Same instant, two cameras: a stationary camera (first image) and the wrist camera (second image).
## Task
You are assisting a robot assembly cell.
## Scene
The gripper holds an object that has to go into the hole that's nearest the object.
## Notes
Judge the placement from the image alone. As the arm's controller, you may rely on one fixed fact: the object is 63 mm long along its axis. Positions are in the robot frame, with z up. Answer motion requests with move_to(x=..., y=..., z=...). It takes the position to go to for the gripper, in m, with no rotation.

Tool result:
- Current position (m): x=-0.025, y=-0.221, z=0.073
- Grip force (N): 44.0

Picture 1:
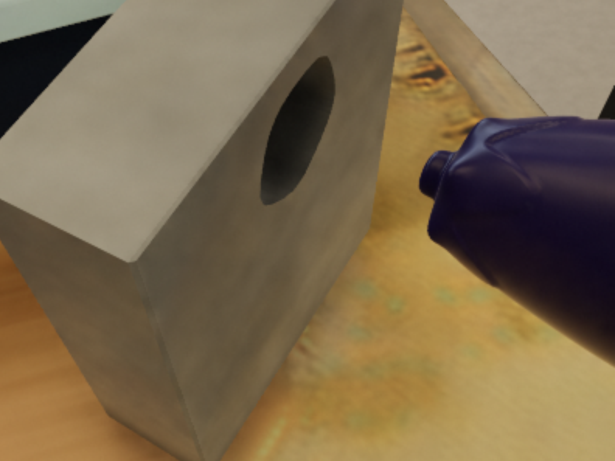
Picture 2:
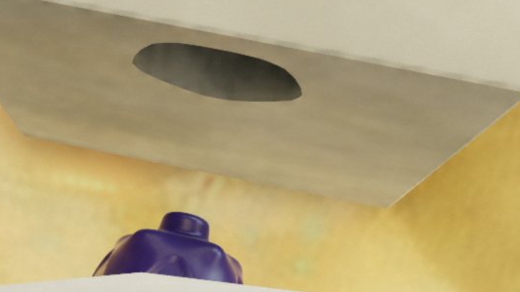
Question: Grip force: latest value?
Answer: 44.0 N

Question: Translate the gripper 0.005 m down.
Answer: move_to(x=-0.025, y=-0.221, z=0.068)
